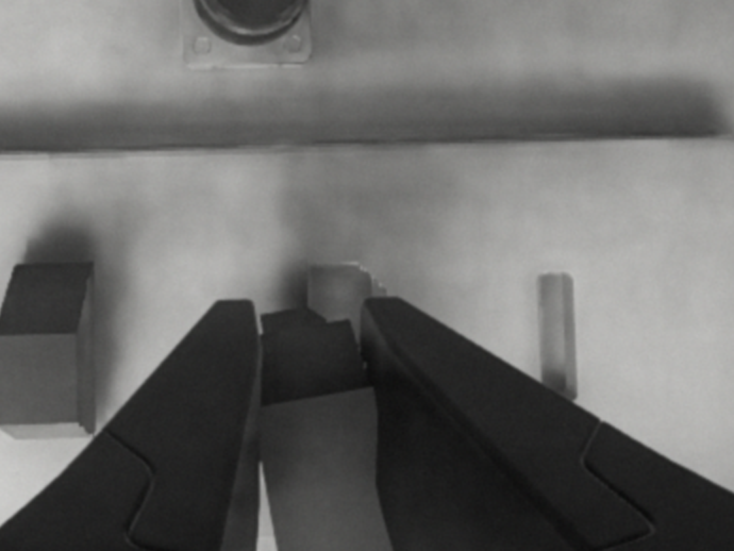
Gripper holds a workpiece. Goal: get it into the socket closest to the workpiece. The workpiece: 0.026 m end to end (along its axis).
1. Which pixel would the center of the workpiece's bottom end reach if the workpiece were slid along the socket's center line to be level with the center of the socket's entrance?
x=299, y=365
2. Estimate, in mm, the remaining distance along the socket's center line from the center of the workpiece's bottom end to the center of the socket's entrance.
Can't tell exactly from nearly end-on: probably 0 to 12 mm. A look from the side would help.
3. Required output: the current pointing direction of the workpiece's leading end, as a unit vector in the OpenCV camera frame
[-0.04, -0.19, 0.98]
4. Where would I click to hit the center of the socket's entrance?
x=346, y=335
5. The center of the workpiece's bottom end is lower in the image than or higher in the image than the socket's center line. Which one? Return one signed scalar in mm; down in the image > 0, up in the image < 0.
4
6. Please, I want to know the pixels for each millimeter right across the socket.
7.7
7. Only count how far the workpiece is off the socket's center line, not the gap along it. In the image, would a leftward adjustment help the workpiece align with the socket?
No
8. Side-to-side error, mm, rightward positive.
-6 mm
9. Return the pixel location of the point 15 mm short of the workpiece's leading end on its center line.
x=315, y=433
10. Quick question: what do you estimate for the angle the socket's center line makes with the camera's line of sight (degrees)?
14
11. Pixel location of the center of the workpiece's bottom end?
x=301, y=369
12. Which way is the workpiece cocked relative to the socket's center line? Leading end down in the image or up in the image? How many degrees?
14 degrees up
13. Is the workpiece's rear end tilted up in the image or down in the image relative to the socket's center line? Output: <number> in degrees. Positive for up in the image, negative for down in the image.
-14
